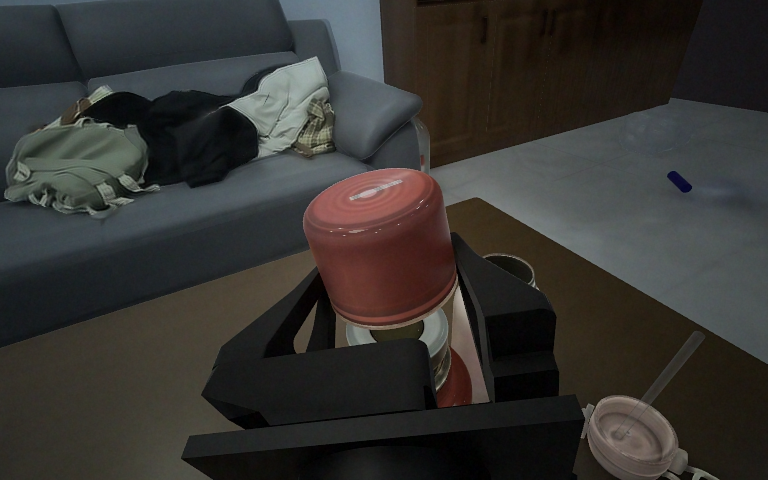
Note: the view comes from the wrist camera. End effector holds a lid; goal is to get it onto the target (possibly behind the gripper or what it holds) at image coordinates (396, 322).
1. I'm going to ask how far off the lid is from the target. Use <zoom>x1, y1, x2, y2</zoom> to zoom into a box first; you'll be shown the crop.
<zoom>300, 180, 560, 440</zoom>
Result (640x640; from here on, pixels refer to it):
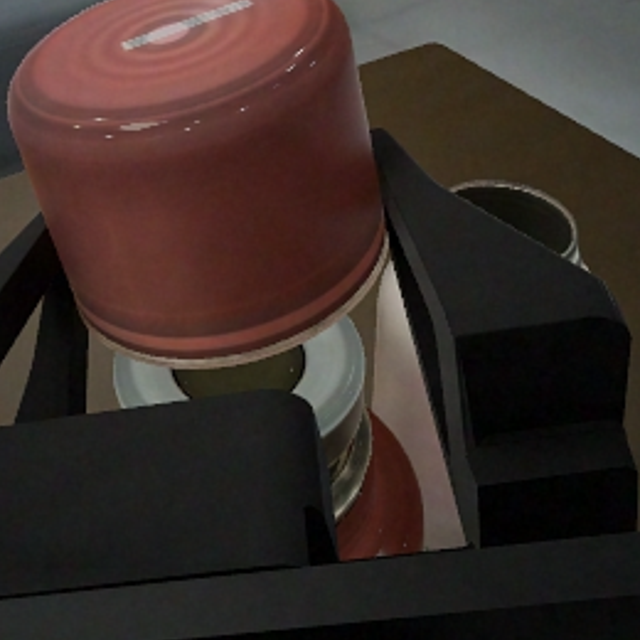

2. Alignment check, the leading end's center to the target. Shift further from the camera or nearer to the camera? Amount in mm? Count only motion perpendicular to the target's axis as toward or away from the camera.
Nearer, 9.9 mm

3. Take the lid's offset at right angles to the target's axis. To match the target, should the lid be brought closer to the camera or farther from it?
Closer

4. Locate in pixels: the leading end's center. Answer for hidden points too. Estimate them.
[228, 250]

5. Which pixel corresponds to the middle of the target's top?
[237, 349]

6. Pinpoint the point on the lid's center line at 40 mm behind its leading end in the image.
[180, 78]

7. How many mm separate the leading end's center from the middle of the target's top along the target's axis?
17.8 mm

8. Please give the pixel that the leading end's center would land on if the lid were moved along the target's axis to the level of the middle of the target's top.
[232, 315]

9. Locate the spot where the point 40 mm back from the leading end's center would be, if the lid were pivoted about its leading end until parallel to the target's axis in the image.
[217, 75]
